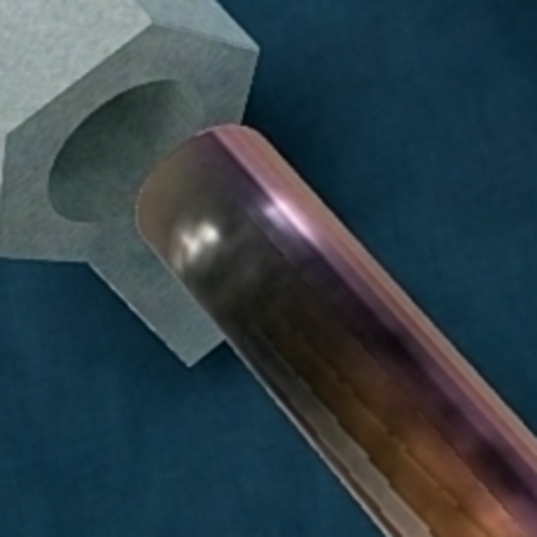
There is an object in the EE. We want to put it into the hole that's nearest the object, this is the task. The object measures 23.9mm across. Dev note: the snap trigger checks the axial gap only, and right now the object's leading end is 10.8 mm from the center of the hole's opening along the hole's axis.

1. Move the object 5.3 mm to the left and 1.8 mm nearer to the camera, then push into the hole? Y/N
No. Swing the object's tail end 4.1° further from the camera, pivoting on its leading end. Then make that move, and guide it straight in.
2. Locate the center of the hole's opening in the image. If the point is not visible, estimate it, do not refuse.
[128, 153]
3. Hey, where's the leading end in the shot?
[198, 182]
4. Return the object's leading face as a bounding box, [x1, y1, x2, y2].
[131, 119, 263, 241]
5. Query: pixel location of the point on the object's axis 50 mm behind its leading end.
[394, 410]
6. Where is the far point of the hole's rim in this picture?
[160, 189]
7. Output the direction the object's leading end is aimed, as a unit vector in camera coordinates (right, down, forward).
[-0.60, -0.69, 0.40]
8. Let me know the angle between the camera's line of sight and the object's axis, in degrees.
55.4°
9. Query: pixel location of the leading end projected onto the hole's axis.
[168, 200]
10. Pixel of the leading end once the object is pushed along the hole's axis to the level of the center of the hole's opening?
[158, 136]
